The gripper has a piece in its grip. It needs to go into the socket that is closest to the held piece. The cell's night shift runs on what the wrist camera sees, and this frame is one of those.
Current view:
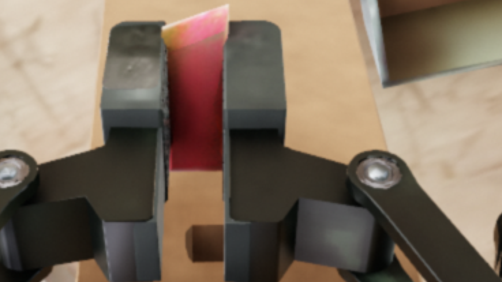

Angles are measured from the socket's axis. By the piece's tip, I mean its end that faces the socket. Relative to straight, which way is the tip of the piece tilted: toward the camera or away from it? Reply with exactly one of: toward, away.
toward
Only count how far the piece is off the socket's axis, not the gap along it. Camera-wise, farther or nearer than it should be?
Farther
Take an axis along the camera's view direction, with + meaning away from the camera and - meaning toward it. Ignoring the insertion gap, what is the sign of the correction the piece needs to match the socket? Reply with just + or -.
-
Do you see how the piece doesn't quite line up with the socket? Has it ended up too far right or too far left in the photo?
It's ended up too far left.
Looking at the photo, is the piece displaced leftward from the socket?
Yes
